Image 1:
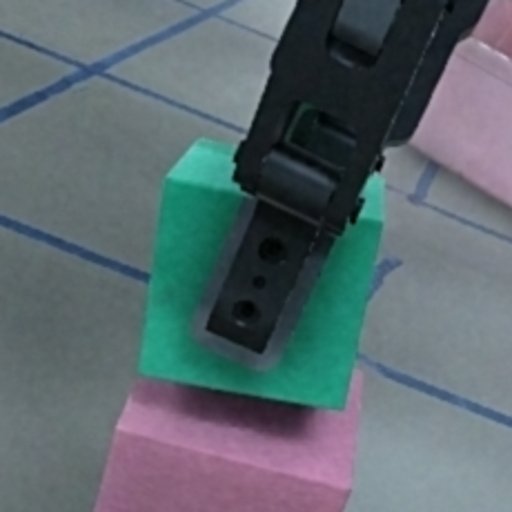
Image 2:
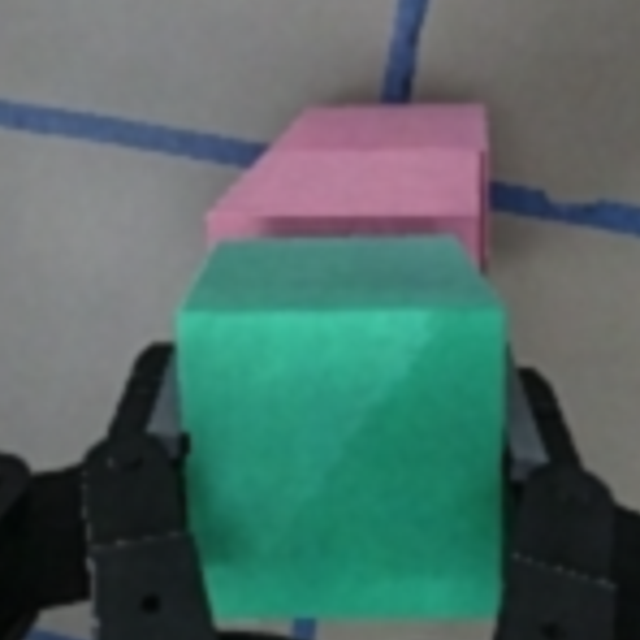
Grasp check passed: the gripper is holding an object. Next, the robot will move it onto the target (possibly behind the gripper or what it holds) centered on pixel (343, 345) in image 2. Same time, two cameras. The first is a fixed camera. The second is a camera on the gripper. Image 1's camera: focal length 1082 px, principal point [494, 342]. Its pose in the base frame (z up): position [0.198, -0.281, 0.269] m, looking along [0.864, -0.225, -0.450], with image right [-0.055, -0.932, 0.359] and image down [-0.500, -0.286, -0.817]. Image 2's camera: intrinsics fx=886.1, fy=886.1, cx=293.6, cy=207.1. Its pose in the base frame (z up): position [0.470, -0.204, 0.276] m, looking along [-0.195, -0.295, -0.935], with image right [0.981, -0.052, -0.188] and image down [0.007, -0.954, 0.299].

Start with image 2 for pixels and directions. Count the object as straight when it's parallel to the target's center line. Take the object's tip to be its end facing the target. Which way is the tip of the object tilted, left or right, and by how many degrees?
Left, 6.6 degrees
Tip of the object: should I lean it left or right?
Right.
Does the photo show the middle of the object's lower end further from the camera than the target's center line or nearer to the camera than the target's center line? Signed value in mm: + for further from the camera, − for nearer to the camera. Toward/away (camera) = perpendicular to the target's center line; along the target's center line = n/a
-2.9
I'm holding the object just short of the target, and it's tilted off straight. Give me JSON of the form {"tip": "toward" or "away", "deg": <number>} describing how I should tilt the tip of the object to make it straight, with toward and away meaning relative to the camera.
{"tip": "toward", "deg": 9.4}
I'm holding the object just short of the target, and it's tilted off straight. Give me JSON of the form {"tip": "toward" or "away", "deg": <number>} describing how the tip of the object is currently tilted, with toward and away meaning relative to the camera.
{"tip": "away", "deg": 9.4}
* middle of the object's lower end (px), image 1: [253, 358]
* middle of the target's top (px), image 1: [253, 395]
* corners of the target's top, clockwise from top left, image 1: [164, 311], [364, 369], [353, 490], [113, 426]
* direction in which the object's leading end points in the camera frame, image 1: [-0.23, 0.91, 0.33]
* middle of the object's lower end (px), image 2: [338, 356]
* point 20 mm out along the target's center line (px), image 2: [329, 390]
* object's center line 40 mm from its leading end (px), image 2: [341, 443]
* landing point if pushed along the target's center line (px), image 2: [345, 333]
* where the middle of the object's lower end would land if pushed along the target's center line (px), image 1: [242, 391]
